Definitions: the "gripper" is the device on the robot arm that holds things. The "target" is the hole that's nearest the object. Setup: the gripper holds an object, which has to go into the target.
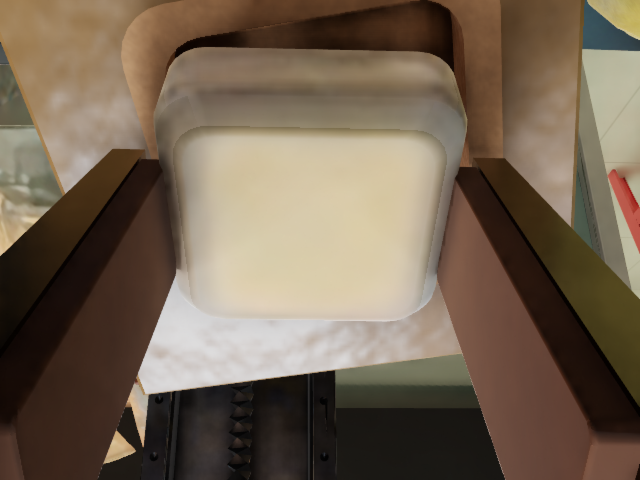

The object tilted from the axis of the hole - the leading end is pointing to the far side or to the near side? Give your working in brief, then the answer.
Leading end at (309, 168)
10 mm back along its center line: (308, 217)
If it were straight, that would be at (310, 206)
The difference has a component of 11.4 px to the far side
At about 7.4 px/mm, that's 11.4 / 7.4 = 1.5 mm
Its rear end leans asin(1.5 / 10) = 9° that way, so its leading end points to the near side
So: Near side
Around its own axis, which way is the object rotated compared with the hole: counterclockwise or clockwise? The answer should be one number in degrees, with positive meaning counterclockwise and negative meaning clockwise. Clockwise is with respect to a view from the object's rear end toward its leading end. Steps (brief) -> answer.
Across its leading end, its midline runs from (177, 164) to (439, 171)
Matched to the hole, that would run from (182, 184) to (441, 151)
So it's rolled about 11° clockwise
So: -11
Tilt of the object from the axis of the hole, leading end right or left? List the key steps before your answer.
Leading end at (309, 168)
10 mm back along its center line: (308, 217)
If it were straight, that would be at (310, 206)
The difference has a component of 2.3 px left
At about 8.55 px/mm, that's 2.3 / 8.55 = 0.3 mm
Its rear end leans asin(0.3 / 10) = 2° that way, so its leading end points right
So: Right
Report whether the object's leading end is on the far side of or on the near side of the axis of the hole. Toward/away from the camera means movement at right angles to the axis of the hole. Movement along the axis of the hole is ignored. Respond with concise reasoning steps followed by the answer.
Leading end at (309, 168), hole at (328, 159)
Gap along the axis ≈ 3.8 mm
Pushed straight in, it lands at (309, 155)
Its miss has a component of 4.8 px to the near side
Scale that way ≈ 6.81 px/mm
Offset = 4.8 / 6.81 = 0.7 mm
So: Near side
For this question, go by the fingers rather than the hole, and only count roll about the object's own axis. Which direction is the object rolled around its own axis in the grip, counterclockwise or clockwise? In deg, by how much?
0°
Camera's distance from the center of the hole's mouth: 9.4 cm
